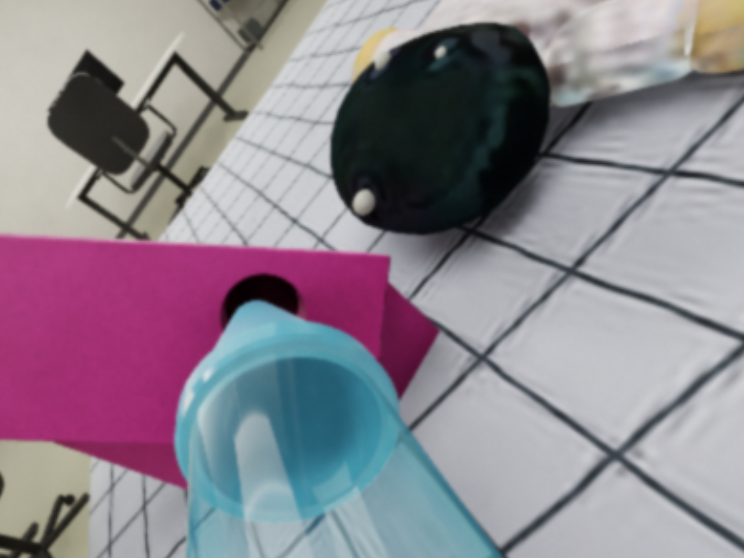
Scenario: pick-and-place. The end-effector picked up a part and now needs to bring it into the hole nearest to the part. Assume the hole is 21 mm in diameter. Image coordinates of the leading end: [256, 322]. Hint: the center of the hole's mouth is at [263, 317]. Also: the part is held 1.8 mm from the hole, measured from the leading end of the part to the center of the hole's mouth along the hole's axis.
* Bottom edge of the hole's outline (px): [263, 358]
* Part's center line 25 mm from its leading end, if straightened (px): [257, 348]
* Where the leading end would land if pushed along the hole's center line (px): [256, 320]
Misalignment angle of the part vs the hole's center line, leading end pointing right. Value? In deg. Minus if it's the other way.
-6
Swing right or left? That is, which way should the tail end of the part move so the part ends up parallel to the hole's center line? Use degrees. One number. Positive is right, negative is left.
-6
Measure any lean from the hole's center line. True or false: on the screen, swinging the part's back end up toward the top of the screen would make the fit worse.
False
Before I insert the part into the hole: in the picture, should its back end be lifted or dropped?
Lifted
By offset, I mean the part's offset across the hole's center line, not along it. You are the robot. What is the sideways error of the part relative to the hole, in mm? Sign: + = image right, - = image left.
-2 mm
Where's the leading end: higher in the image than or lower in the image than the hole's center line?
Lower
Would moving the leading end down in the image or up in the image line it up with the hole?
Up
